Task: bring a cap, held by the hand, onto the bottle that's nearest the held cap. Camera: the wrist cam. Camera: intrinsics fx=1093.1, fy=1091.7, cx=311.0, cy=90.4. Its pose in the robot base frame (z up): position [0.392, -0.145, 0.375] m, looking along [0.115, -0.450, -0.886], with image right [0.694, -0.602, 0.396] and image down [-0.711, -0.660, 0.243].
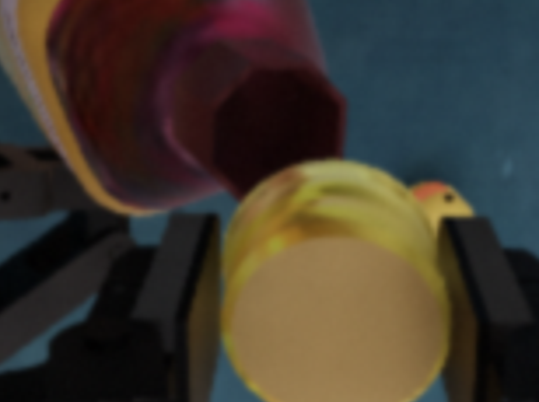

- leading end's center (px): x=330, y=258
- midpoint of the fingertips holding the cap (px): x=329, y=293
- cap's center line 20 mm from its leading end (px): x=332, y=321
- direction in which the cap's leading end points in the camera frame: [0.00, -0.28, 0.96]
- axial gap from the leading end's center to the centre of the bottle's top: 24.5 mm
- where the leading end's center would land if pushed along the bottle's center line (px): x=272, y=204
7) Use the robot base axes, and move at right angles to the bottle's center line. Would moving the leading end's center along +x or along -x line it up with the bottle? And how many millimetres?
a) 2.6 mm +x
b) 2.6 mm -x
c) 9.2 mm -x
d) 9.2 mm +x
d
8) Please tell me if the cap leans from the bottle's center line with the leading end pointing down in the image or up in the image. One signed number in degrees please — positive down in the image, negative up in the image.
-1
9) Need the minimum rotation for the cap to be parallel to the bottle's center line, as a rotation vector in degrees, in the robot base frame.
[14, 18, 0]
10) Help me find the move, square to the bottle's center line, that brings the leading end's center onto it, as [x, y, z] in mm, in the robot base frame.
[9.2, 9.1, 0.0]
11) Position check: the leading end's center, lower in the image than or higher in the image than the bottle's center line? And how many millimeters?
lower, 12.9 mm
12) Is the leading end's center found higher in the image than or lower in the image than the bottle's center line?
lower
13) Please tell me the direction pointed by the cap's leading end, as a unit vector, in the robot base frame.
[0.31, -0.24, -0.92]
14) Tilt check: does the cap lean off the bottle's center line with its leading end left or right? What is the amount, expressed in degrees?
right, 23°
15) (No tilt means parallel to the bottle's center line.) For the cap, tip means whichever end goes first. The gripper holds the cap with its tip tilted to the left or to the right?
The tip is tilted to the right.
